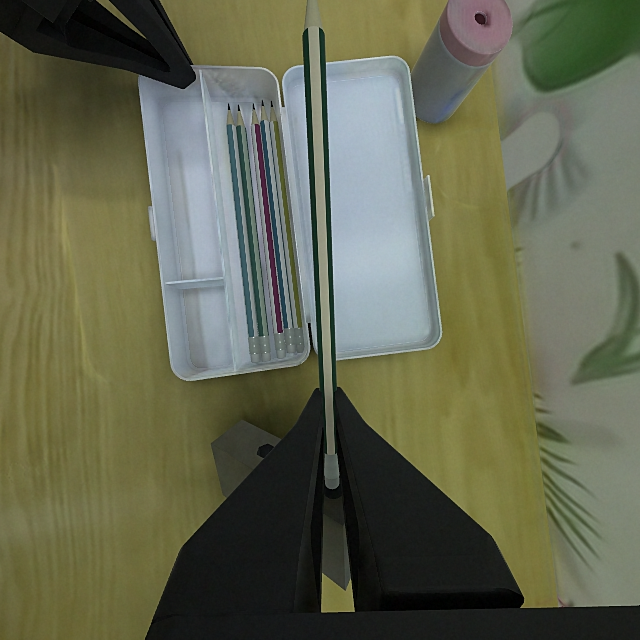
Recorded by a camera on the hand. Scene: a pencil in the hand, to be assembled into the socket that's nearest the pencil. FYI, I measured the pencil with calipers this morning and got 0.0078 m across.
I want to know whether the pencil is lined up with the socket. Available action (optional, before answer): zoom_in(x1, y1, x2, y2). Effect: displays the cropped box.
zoom_in(280, 420, 390, 530)
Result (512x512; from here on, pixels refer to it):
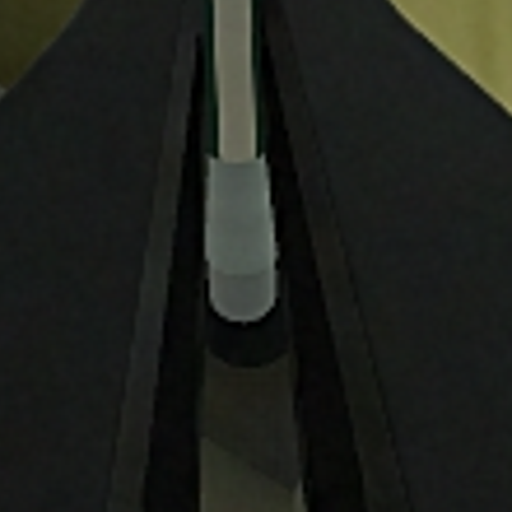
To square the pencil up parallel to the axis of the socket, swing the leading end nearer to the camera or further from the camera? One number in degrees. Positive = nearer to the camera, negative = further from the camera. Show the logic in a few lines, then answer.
Leading end at (243, 298)
30 mm back along its center line: (231, 27)
If it were straight, that would be at (230, 52)
The difference has a component of 27.2 px further from the camera
At about 7.78 px/mm, that's 27.2 / 7.78 = 3.5 mm
Its back end leans asin(3.5 / 30) = 7° that way, so its leading end points nearer to the camera
=> -7
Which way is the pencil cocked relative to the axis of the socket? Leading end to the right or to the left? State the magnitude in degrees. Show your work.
Leading end at (243, 298)
30 mm back along its center line: (231, 27)
If it were straight, that would be at (230, 52)
The difference has a component of 2.9 px to the right
At about 10.77 px/mm, that's 2.9 / 10.77 = 0.3 mm
Its back end leans asin(0.3 / 30) = 1° that way, so its leading end points to the left
=> Left, 1 degree
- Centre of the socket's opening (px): (248, 317)
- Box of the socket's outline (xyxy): [195, 269, 300, 368]
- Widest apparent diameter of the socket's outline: 104 px
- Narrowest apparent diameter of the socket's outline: 97 px
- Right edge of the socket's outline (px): (300, 315)
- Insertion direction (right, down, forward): [0.05, 0.95, 0.31]
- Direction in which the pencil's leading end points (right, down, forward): [0.04, 0.98, 0.19]
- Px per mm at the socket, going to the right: 10.0
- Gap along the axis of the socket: 2.4 mm
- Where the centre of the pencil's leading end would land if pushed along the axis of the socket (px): (243, 316)
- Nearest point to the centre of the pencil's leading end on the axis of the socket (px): (247, 298)
